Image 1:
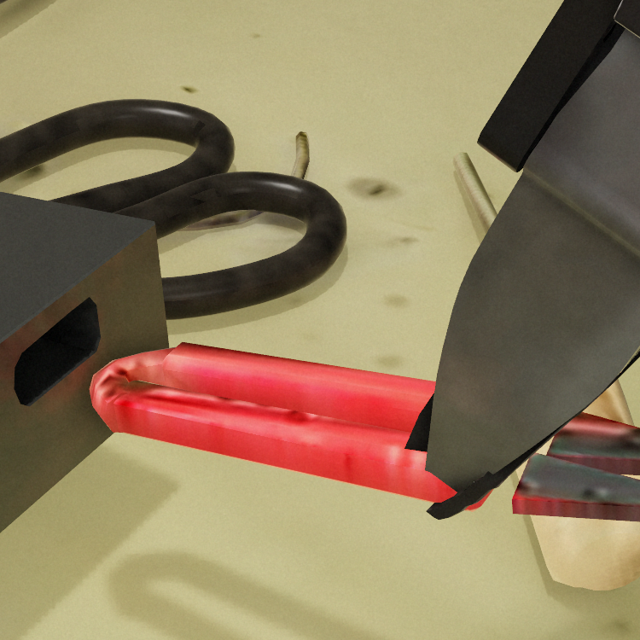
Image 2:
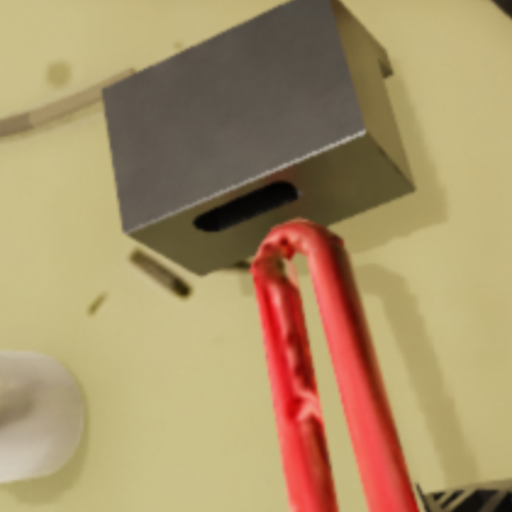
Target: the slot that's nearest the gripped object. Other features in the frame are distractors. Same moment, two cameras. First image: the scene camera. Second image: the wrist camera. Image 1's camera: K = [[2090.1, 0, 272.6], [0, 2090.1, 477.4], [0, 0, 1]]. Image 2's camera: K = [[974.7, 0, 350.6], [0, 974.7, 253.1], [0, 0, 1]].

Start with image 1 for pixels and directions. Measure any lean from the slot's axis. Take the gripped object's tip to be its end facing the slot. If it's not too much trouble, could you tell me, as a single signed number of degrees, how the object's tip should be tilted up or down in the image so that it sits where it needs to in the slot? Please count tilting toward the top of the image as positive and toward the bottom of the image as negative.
+2.1°

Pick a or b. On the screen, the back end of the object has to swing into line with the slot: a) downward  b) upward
a

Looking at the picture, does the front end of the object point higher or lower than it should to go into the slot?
lower

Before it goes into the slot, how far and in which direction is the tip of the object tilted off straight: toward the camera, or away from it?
2.0° away from the camera

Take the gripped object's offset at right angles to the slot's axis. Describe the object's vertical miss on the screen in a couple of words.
Too far down

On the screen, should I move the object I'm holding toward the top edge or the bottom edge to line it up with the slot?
top

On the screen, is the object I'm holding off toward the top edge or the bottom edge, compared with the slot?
bottom

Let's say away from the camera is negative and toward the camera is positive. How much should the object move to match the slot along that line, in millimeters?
+10 mm

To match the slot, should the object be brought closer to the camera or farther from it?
Closer
